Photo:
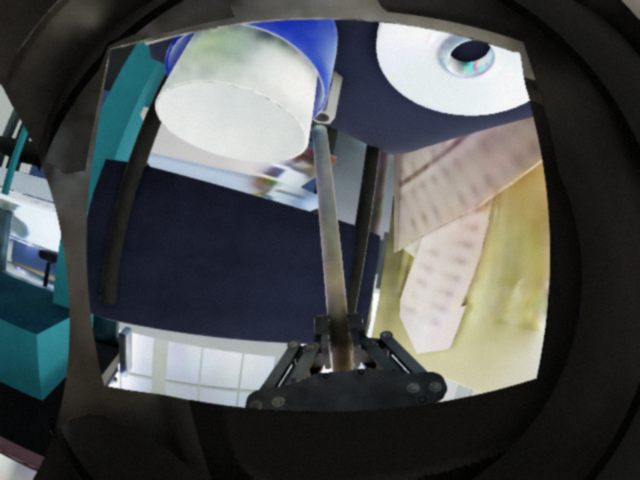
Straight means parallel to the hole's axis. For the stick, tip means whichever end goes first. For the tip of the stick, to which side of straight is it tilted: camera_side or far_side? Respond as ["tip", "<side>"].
["tip", "far_side"]

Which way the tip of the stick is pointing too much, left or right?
It points too much to the left.

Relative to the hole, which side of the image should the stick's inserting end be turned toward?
Right

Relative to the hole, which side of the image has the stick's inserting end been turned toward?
Left
